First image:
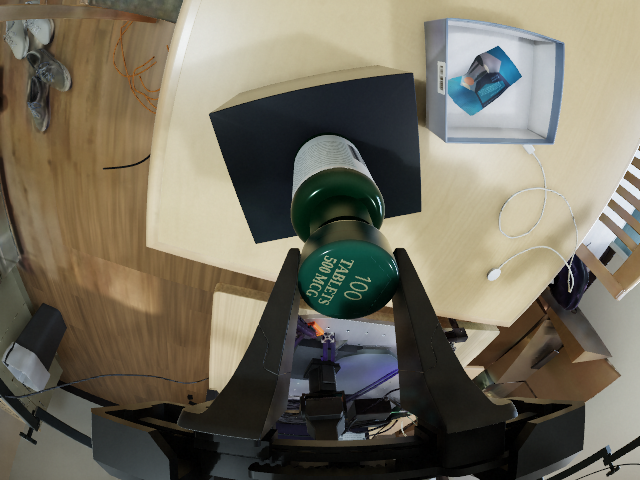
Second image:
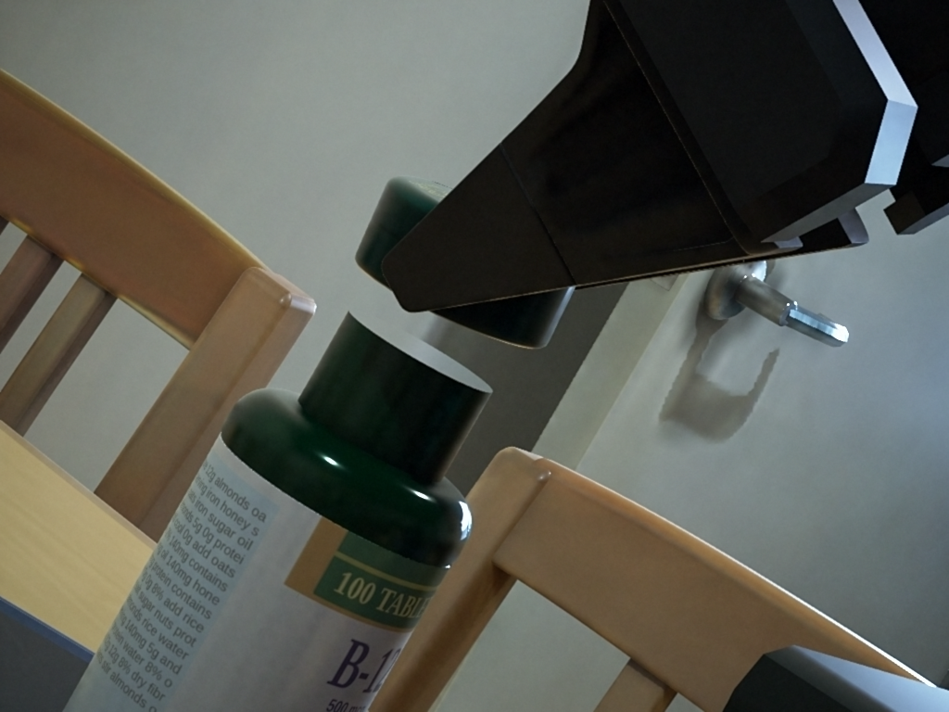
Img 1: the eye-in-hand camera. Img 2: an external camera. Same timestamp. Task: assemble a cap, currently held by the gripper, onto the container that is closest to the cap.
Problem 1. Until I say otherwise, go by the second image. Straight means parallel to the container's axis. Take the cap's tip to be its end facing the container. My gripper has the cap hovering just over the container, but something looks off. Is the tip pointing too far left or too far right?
Too far right.
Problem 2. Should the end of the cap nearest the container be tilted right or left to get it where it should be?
left
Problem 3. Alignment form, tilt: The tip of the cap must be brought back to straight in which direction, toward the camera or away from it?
The tip must be brought back 3° toward the camera.
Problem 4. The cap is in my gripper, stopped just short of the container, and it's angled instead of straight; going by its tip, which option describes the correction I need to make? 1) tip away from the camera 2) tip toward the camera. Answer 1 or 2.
2
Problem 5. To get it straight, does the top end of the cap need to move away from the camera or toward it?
Away
